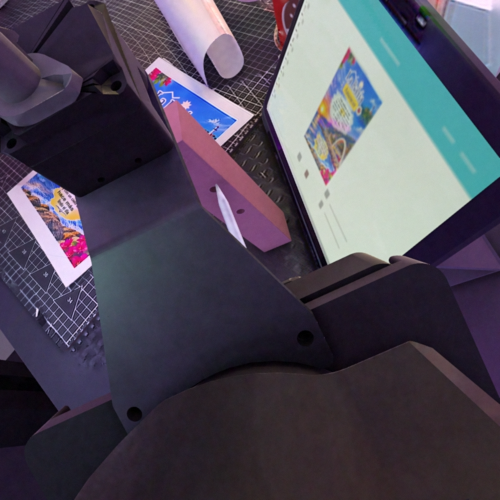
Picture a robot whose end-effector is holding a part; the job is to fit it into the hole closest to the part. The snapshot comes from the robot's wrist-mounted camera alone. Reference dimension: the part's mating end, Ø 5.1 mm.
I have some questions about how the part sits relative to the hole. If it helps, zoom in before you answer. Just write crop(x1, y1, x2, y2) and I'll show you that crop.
crop(160, 160, 260, 260)
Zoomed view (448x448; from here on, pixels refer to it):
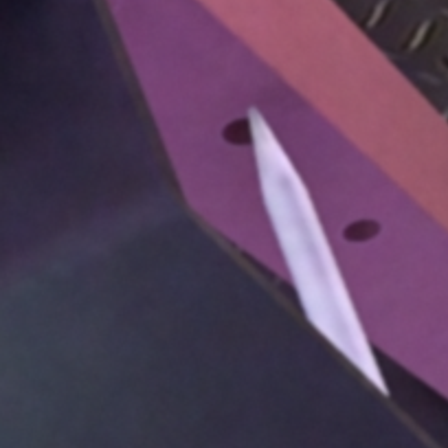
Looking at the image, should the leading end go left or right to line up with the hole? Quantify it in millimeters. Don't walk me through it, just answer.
1.8 mm left
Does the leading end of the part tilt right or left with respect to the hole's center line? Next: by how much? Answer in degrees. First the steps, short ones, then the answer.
Leading end at [251, 108]
30 mm back along its center line: [306, 249]
If it were straight, that would be at [282, 273]
The difference has a component of 27.5 px right
At about 7.02 px/mm, that's 27.5 / 7.02 = 3.9 mm
Its tail end leans asin(3.9 / 30) = 7° that way, so its leading end points left
=> 7 deg left
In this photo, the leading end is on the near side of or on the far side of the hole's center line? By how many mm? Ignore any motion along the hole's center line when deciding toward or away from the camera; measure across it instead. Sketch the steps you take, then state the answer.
Leading end at [251, 108], hole at [244, 131]
Gap along the axis ≈ 3.1 mm
Pushed straight in, it lands at [248, 92]
Its miss has a component of 37.5 px to the near side
Scale that way ≈ 4.04 px/mm
Offset = 37.5 / 4.04 = 9.3 mm
=> 9.3 mm to the near side
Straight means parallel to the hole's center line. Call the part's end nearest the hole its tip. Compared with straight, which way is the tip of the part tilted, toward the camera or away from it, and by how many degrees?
Away from the camera, 8°
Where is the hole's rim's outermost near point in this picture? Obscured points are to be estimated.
[241, 117]
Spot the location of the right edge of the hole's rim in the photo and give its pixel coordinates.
[266, 127]
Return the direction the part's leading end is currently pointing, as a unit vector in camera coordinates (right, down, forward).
[-0.31, -0.77, 0.56]
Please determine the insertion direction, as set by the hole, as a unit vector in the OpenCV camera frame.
[-0.19, -0.87, 0.45]
